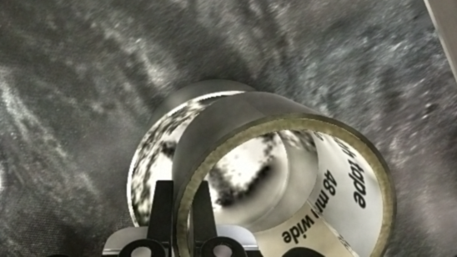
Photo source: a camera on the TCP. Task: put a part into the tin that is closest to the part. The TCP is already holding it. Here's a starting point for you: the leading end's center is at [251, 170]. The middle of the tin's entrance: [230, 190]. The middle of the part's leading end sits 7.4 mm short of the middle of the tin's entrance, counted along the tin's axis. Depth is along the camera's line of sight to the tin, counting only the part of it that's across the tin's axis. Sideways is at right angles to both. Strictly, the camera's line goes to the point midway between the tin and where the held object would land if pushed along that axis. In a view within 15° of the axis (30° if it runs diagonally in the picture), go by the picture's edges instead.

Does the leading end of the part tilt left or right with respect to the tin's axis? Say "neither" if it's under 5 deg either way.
neither

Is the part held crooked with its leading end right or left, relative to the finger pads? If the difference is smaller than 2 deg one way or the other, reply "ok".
ok

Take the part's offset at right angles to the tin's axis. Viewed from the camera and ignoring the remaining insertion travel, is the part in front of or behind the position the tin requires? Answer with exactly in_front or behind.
in_front

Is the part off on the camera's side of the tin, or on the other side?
the camera's side

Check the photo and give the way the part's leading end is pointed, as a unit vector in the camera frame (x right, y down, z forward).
[-0.10, -0.20, 0.98]

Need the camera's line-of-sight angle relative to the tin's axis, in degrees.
31 deg

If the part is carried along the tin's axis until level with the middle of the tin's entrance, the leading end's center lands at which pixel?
[248, 164]
